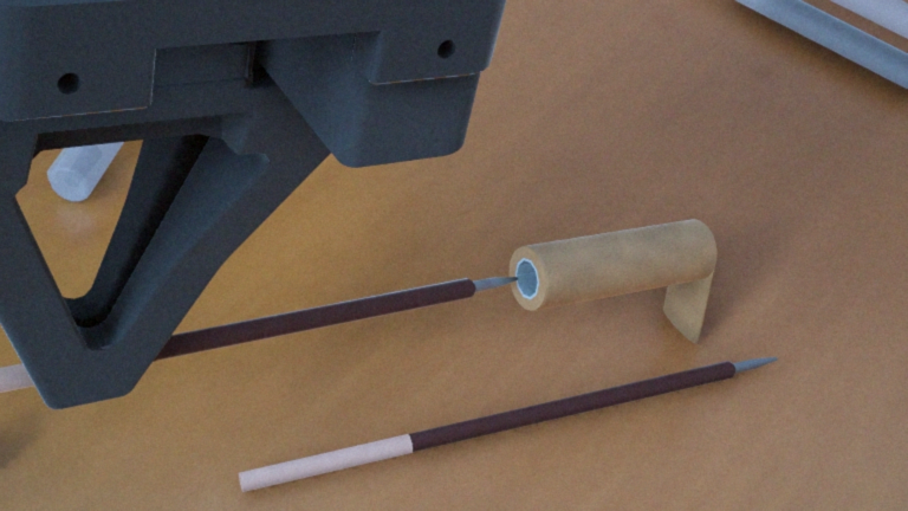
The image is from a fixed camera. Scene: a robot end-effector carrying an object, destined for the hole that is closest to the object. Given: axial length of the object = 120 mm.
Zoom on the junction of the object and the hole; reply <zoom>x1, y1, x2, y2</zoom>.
<zoom>410, 170, 600, 360</zoom>
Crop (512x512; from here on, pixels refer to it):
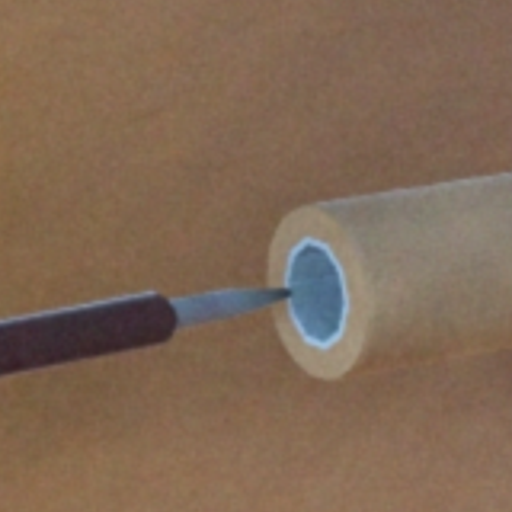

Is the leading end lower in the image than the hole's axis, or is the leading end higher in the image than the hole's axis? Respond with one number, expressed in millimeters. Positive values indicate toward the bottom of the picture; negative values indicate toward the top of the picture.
-0.4

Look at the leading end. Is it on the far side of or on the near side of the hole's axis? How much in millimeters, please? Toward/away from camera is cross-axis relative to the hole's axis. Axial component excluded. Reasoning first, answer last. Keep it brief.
Leading end at (293, 291), hole at (316, 293)
Gap along the axis ≈ 0.6 mm
Pushed straight in, it lands at (299, 290)
Its miss has a component of 15.7 px to the far side
Scale that way ≈ 7.45 px/mm
Offset = 15.7 / 7.45 = 2.1 mm
Answer: far side, 2.1 mm

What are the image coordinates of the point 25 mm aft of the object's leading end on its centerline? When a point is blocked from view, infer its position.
(4, 348)

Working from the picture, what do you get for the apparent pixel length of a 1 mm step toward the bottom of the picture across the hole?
13.5

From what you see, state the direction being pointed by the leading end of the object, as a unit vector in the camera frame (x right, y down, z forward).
[0.84, -0.15, 0.52]

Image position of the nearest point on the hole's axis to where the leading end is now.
(309, 294)

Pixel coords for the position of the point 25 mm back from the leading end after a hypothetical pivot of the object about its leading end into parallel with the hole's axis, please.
(2, 341)
